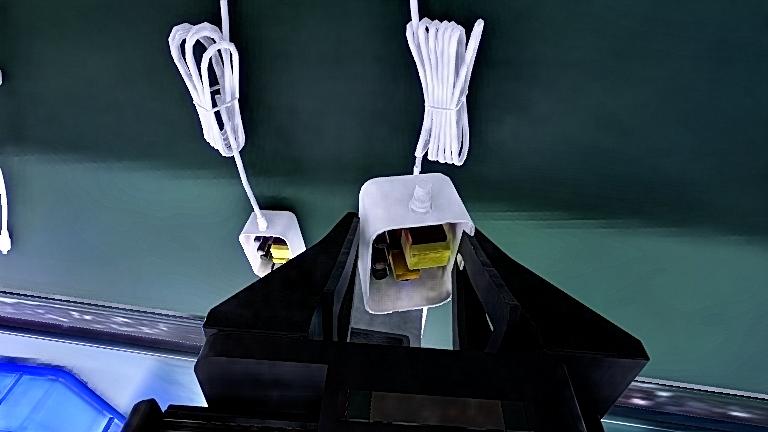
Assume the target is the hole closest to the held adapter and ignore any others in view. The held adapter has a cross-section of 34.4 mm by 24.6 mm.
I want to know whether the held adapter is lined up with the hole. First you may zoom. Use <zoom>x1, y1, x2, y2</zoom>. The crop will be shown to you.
<zoom>170, 22, 580, 432</zoom>
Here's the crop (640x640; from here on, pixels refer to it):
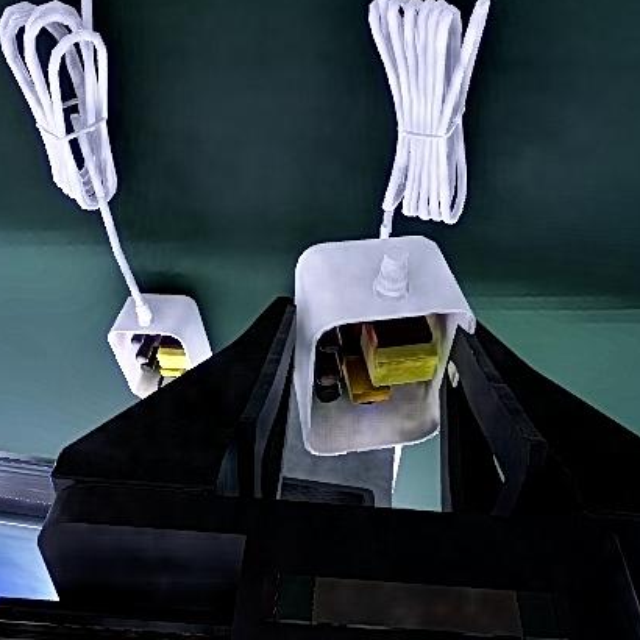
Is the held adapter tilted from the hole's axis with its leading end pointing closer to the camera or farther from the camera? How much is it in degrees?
farther, 1.9°
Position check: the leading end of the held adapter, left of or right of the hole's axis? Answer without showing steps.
right
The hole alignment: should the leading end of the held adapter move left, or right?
left
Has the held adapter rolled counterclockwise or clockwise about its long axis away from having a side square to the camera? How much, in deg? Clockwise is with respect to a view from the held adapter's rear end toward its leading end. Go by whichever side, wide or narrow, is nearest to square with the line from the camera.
counterclockwise, 20.8°
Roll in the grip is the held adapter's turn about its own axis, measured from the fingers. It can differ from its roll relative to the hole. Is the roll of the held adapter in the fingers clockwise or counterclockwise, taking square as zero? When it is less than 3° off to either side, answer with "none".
counterclockwise
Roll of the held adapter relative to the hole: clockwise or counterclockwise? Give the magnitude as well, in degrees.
counterclockwise, 18.2°
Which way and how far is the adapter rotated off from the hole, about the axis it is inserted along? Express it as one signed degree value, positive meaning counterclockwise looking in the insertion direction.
+18.2°
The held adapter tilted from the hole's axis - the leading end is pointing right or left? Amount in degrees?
right, 0.3°
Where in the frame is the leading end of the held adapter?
[361, 409]
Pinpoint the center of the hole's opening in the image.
[309, 523]
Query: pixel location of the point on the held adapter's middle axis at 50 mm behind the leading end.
[385, 266]
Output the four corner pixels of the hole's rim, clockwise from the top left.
[261, 479], [367, 494], [361, 571], [245, 554]
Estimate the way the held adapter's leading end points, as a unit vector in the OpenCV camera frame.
[-0.07, 0.70, 0.71]
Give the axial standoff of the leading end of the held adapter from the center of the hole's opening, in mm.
63.4 mm
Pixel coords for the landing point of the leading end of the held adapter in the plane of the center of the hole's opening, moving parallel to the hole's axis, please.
[341, 528]
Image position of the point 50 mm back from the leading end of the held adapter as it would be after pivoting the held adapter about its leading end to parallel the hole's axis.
[386, 261]
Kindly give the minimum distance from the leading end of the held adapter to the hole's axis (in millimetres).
10.6 mm
